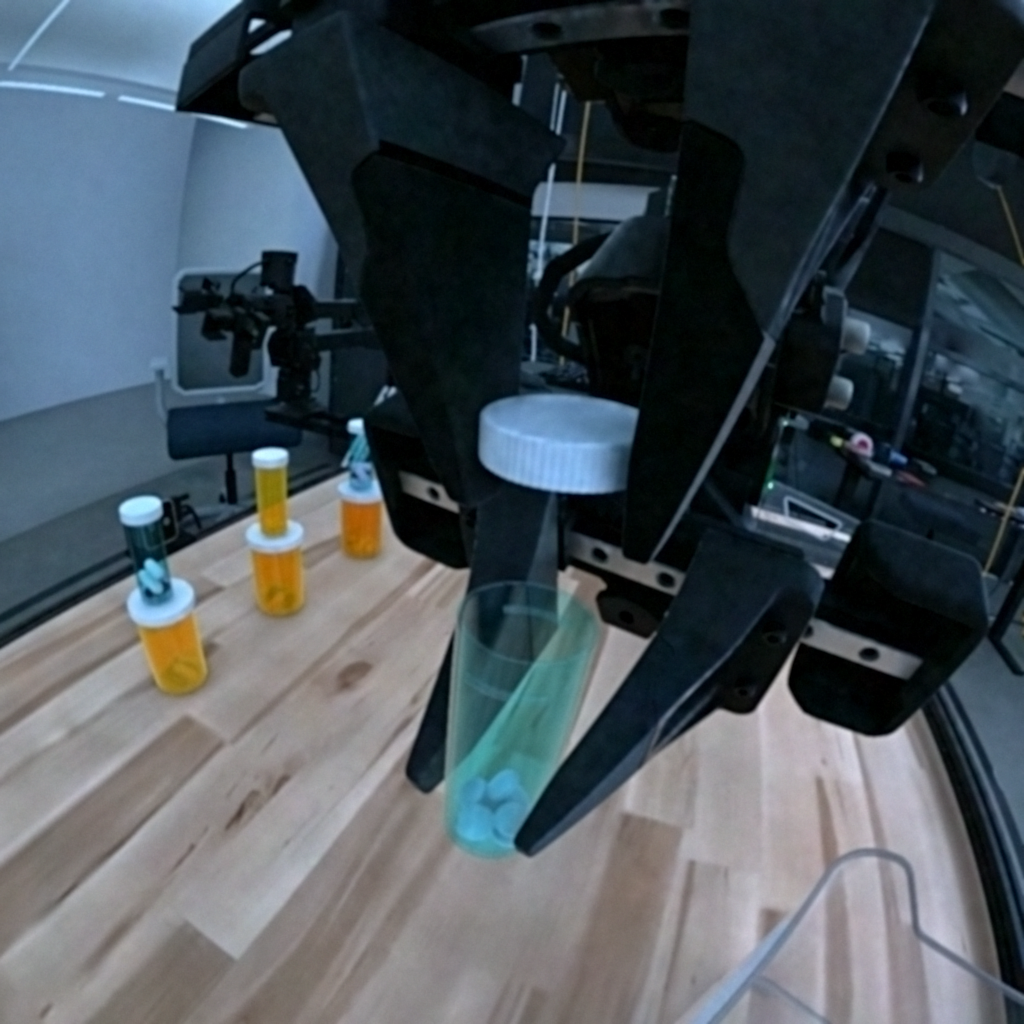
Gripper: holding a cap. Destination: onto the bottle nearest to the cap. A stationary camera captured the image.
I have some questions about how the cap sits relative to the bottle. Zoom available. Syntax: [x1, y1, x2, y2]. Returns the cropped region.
[370, 360, 740, 730]
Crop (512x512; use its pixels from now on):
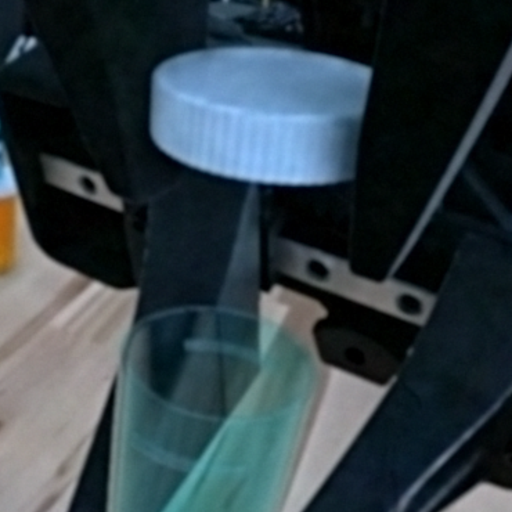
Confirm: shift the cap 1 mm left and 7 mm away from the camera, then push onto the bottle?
No. That move goes the wrong way. Swing the cap's back end 5.2° right and 4.1° away from the camera, pivoting on its bottom. Move the cap 1 mm left and 7 mm toward the camera. Then push it straight on.
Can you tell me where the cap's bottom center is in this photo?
[273, 135]
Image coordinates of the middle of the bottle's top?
[220, 356]
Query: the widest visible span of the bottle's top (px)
201 px
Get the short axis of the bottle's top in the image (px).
114 px
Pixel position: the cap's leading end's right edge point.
[394, 147]
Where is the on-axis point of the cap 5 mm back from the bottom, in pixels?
[277, 90]
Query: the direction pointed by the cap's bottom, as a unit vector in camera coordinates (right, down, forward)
[-0.04, 0.89, 0.45]
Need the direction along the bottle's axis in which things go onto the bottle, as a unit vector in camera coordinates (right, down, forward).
[-0.14, 0.91, 0.39]
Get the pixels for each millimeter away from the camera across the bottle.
5.0
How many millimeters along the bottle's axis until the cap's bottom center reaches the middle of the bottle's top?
25 mm
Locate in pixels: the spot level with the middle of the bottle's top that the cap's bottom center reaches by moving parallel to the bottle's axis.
[236, 328]
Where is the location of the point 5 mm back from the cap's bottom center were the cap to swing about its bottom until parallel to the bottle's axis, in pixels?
[281, 90]
